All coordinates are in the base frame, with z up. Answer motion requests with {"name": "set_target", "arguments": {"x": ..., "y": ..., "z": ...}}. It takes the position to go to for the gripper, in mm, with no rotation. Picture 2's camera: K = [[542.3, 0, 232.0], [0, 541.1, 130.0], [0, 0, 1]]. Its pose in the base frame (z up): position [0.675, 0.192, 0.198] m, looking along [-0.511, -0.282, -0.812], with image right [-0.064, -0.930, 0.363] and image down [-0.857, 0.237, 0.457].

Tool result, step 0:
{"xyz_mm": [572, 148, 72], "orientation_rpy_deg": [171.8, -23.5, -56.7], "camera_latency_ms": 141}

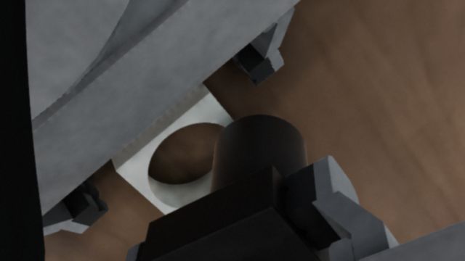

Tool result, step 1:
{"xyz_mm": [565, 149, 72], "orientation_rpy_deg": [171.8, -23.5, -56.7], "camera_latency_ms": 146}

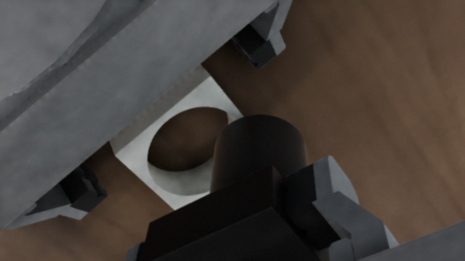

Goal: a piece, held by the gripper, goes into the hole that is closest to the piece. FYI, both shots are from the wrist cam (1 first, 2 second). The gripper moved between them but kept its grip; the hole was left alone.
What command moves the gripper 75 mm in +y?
{"name": "set_target", "arguments": {"x": 565, "y": 224, "z": 72}}

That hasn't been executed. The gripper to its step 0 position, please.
{"name": "set_target", "arguments": {"x": 572, "y": 148, "z": 72}}
